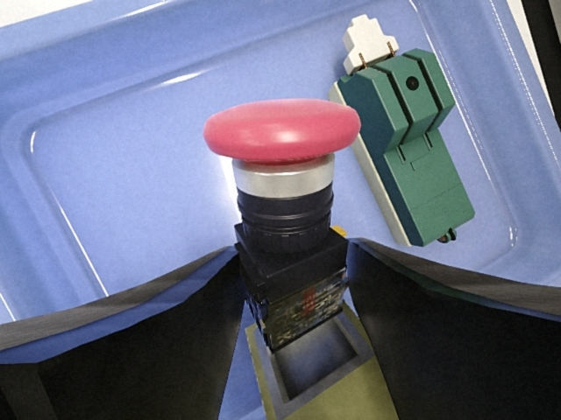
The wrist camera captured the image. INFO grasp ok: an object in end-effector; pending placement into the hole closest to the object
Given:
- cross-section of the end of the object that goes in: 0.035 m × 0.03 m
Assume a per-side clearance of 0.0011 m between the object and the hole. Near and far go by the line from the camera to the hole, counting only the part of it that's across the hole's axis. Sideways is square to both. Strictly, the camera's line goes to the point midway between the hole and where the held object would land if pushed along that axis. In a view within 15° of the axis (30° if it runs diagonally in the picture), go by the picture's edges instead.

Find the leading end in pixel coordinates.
(290, 302)
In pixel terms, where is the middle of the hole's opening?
(306, 341)
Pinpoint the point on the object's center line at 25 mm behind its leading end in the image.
(288, 261)
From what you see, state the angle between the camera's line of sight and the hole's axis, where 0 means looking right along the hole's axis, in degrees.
28.8
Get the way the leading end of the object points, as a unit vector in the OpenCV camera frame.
[0.06, 0.86, 0.51]
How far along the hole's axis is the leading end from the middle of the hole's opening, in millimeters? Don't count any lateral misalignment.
22 mm
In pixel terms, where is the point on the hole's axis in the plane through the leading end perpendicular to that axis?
(291, 314)
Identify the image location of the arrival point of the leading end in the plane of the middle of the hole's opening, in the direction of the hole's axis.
(304, 328)
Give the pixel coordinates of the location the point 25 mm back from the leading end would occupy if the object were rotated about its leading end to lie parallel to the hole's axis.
(270, 264)
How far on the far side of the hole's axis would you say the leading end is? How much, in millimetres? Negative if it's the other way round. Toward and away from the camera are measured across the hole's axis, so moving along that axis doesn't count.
5
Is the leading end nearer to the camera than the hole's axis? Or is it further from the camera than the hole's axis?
further
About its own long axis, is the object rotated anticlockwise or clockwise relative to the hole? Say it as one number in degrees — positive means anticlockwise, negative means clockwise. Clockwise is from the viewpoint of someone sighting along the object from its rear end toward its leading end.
6.7
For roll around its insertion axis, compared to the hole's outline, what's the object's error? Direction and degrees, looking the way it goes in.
Counterclockwise 6.7°
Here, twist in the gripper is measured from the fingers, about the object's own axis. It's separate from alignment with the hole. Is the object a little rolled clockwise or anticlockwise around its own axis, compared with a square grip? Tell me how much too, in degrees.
28.8° anticlockwise
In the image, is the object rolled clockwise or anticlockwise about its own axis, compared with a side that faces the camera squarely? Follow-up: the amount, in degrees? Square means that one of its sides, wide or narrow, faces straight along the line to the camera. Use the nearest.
27.8° anticlockwise
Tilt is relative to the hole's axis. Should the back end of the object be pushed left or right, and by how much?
Left, 15.0°
